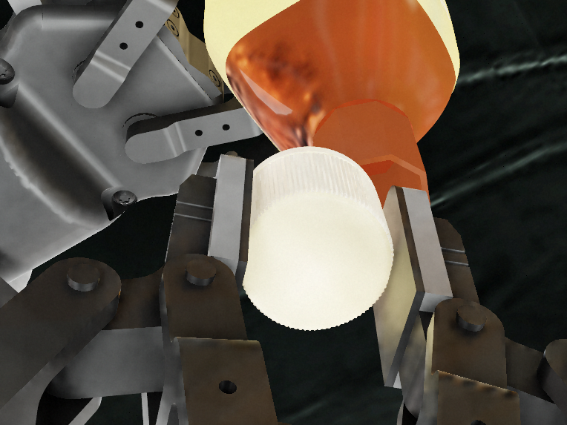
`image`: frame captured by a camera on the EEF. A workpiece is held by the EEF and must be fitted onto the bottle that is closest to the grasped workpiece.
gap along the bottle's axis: 4.7 mm
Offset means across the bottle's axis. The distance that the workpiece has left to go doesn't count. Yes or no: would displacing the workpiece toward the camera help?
No
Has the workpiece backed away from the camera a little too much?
No
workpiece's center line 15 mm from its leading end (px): (313, 242)
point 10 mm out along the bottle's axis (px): (384, 229)
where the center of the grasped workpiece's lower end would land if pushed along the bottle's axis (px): (306, 199)
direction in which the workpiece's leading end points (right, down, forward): [-0.04, -0.27, 0.96]
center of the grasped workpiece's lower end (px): (308, 213)
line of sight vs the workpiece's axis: 23°
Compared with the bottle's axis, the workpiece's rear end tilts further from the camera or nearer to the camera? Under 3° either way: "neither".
nearer
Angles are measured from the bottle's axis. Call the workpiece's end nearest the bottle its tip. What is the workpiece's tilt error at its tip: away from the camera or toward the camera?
The tip is off by 17° away from the camera.
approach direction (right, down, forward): [-0.09, -0.54, 0.84]
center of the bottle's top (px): (377, 199)
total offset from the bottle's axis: 15.7 mm
